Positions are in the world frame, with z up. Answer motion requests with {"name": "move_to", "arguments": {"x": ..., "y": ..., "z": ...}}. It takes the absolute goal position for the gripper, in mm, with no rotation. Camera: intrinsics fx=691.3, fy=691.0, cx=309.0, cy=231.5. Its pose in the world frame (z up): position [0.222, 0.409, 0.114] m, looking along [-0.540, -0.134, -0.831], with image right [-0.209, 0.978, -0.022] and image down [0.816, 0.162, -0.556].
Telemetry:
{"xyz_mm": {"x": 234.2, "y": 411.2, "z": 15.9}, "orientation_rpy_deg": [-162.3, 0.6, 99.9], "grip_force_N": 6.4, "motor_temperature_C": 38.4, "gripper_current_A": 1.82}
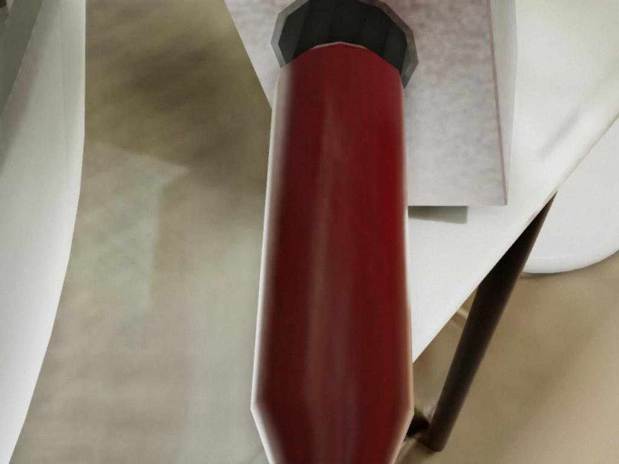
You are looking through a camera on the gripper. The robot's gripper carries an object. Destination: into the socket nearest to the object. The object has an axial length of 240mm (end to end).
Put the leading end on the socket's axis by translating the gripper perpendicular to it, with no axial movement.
{"name": "move_to", "arguments": {"x": 234.2, "y": 411.6, "z": 18.5}}
